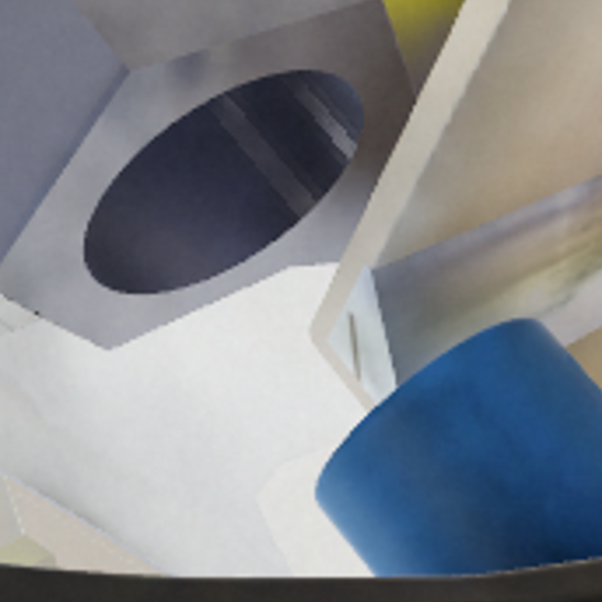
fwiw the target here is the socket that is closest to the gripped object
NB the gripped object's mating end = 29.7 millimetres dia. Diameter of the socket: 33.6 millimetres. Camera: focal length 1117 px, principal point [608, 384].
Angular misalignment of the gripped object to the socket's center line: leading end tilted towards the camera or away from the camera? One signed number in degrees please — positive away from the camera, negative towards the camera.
+0.6

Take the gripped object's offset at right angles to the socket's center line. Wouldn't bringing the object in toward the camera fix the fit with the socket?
Yes

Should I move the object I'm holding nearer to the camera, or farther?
I should move it nearer.

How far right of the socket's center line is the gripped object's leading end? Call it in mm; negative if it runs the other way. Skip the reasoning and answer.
+1.3

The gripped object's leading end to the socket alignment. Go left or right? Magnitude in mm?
Left, 1.3 mm
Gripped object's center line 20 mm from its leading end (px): [551, 556]
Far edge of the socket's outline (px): [277, 241]
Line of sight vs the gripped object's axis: 76.0°
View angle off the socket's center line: 62.4°
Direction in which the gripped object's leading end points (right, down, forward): [-0.65, -0.75, 0.16]
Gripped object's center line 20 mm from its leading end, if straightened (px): [550, 557]
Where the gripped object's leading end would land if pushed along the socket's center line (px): [247, 186]
